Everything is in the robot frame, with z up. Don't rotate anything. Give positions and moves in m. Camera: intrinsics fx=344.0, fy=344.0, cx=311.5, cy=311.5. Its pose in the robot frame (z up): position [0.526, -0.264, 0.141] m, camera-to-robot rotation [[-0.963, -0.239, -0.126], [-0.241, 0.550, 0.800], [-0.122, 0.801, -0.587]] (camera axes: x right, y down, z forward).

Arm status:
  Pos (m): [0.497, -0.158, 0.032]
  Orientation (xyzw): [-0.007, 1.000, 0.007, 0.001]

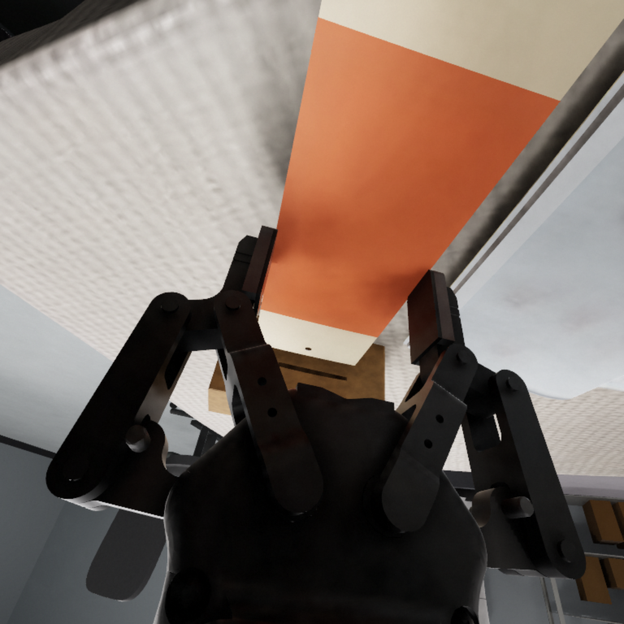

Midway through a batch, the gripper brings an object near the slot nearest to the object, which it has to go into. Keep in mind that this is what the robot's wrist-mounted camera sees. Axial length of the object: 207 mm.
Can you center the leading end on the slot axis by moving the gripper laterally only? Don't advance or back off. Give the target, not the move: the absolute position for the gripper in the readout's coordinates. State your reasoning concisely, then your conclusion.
Now at [0.497, -0.158, 0.032]
Move by [0.001, 0.000, 0.003]
x: 0.497 + 0.001 = 0.498
y: -0.158 + 0.000 = -0.158
z: 0.032 + 0.003 = 0.035
Answer: [0.498, -0.158, 0.035]
